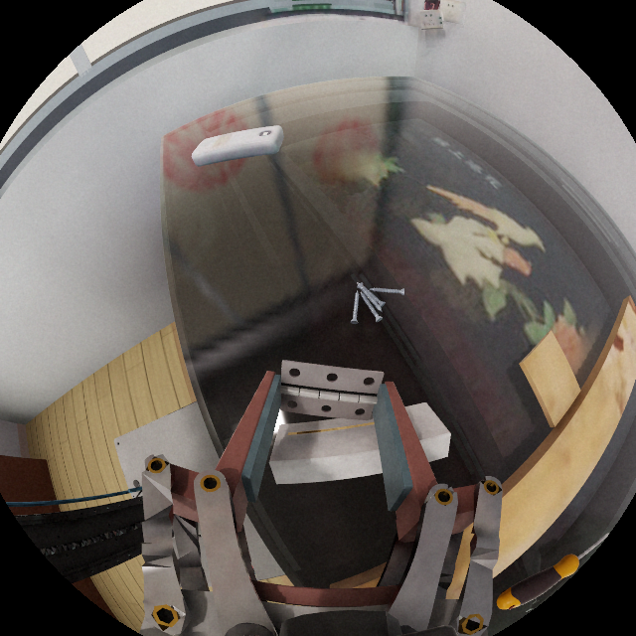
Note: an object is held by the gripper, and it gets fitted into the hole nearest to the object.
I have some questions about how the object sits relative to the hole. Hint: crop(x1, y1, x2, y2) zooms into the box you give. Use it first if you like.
crop(250, 270, 480, 500)
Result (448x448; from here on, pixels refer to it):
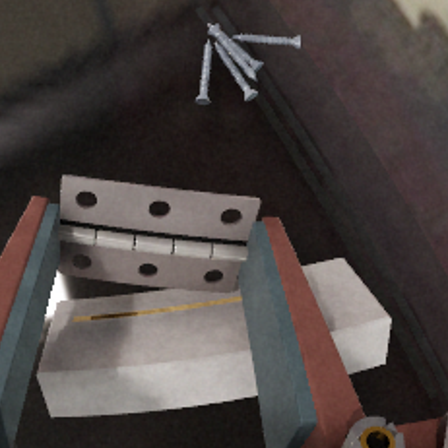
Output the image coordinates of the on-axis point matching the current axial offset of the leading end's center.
(173, 282)
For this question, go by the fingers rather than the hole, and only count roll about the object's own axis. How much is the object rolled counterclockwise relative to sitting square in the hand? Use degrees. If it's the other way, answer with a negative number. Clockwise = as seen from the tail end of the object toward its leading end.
-0.6
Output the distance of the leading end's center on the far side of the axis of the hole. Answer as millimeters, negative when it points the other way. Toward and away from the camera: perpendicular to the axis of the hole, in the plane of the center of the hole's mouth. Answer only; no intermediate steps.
+1.4
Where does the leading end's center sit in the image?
(145, 284)
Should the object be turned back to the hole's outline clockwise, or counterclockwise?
counterclockwise
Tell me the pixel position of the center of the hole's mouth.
(177, 308)
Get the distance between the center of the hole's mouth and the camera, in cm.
14.2 cm
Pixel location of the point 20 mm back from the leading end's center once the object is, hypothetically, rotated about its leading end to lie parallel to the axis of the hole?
(135, 220)
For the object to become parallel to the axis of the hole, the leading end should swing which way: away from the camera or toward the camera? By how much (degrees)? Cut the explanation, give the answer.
15.1 deg toward
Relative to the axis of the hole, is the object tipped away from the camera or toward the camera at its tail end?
toward
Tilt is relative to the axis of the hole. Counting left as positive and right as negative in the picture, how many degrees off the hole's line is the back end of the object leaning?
-14.2°
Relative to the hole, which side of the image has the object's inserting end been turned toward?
Left
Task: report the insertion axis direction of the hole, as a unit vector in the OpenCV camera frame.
[0.15, 0.98, 0.15]
